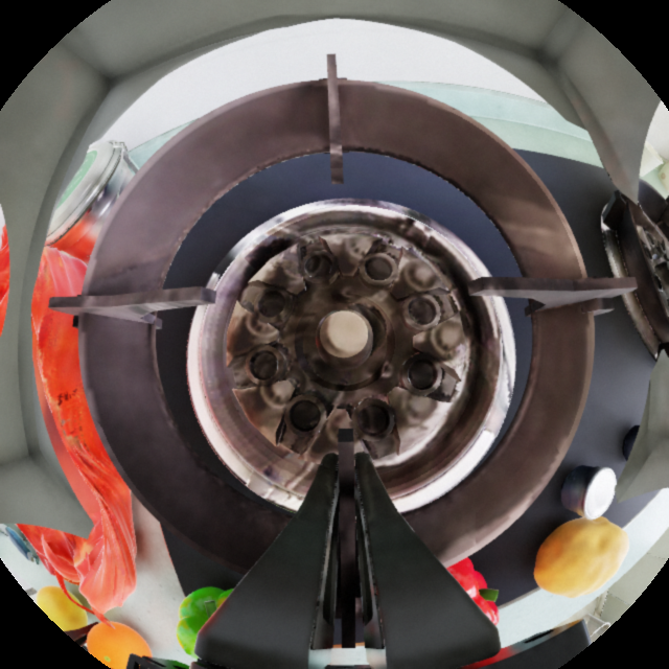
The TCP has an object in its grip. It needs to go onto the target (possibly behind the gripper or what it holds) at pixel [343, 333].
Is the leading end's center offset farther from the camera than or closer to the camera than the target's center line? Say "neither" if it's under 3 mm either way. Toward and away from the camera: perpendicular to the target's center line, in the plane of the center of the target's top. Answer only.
farther
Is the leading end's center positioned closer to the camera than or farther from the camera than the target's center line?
farther
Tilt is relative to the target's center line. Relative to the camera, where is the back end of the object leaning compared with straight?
Toward the camera
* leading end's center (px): (343, 316)
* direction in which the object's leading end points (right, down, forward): [0.04, 0.15, 0.99]
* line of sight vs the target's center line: 15°
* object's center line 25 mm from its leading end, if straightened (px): (341, 297)
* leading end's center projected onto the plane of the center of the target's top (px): (343, 325)
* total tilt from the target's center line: 6°
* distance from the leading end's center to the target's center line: 4.5 mm
